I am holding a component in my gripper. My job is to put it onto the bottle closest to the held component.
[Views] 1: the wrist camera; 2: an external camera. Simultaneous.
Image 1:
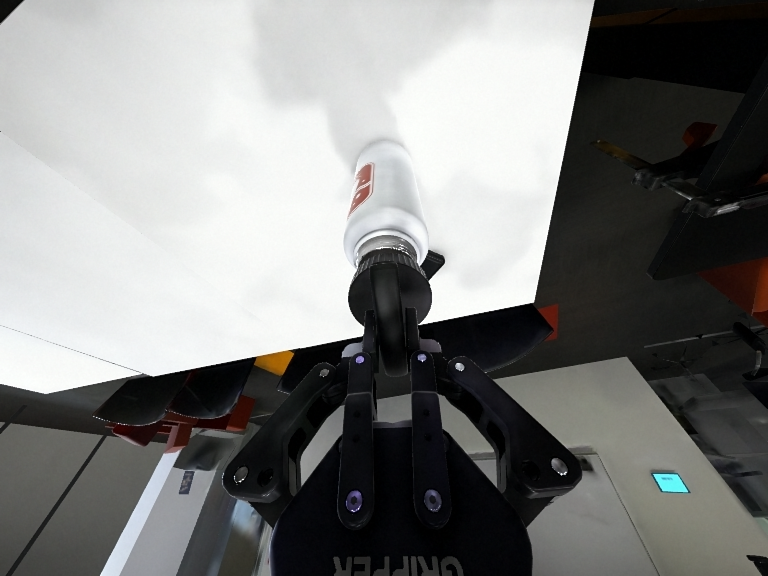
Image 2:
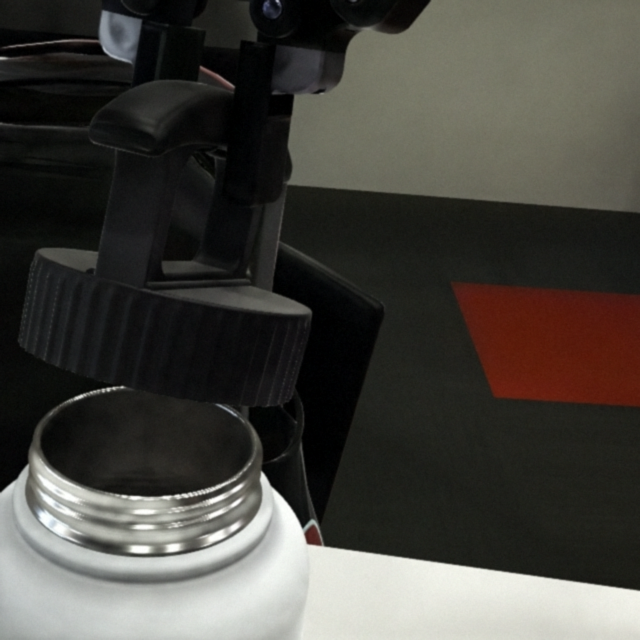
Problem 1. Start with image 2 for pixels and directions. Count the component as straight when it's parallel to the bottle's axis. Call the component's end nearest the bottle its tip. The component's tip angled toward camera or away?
toward
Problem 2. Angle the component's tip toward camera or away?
away
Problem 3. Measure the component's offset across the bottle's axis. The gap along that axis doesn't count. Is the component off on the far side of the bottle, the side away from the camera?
No
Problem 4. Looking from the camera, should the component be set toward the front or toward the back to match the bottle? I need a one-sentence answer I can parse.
It should be set toward the back.
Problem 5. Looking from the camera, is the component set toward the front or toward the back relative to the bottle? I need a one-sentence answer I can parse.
It is set toward the front.
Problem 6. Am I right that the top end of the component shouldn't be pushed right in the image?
Yes
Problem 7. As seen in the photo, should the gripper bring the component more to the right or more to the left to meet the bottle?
It should bring it more to the left.
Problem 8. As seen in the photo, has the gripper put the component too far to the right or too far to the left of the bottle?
It has put it too far to the right.
